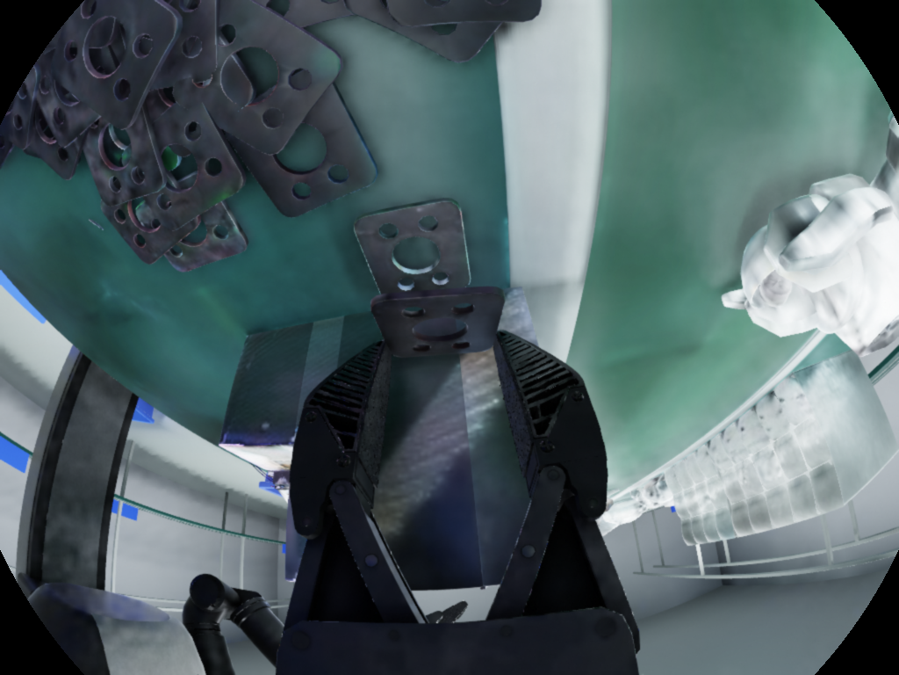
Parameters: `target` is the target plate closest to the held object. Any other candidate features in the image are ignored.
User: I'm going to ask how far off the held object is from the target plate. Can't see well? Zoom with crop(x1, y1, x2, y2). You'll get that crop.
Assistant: crop(270, 130, 580, 440)
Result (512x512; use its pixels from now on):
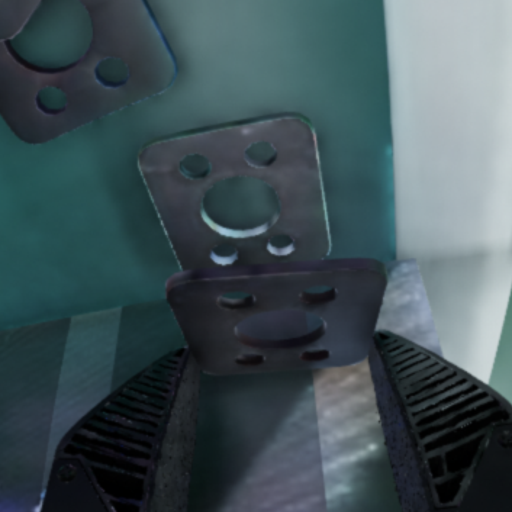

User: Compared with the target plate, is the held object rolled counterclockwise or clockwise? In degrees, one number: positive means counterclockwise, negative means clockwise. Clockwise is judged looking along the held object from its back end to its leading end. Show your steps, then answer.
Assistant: Across its leading end, its midline runs from (183, 328) to (375, 314)
Matched to the target plate, that would run from (186, 333) to (376, 309)
So it's rolled about 7° clockwise
Answer: -7

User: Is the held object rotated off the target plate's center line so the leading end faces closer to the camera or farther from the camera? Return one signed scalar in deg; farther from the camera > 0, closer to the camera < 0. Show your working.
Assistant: Leading end at (279, 321)
10 mm back along its center line: (282, 356)
If it were straight, that would be at (281, 352)
The difference has a component of 4.9 px farther from the camera
At about 2.26 px/mm, that's 4.9 / 2.26 = 2.2 mm
Its back end leans asin(2.2 / 10) = 13° that way, so its leading end points closer to the camera
Answer: -13

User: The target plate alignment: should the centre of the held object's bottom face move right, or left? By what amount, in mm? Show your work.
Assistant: Leading end at (279, 321), target plate at (240, 208)
Gap along the axis ≈ 41.2 mm
Pushed straight on, it lands at (272, 219)
Its miss has a component of 31.2 px right
Scale that way ≈ 3.23 px/mm
Offset = 31.2 / 3.23 = 9.7 mm
Answer: left, 9.7 mm

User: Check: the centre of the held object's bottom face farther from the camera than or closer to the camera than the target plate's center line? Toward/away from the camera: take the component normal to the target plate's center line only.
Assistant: farther

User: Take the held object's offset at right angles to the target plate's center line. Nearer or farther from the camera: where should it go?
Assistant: nearer
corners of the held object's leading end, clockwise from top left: (159, 272), (390, 255), (365, 356), (201, 368)
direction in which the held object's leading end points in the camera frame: [-0.07, -0.91, 0.40]
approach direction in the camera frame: [-0.07, -0.80, 0.59]
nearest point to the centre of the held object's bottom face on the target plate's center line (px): (242, 311)
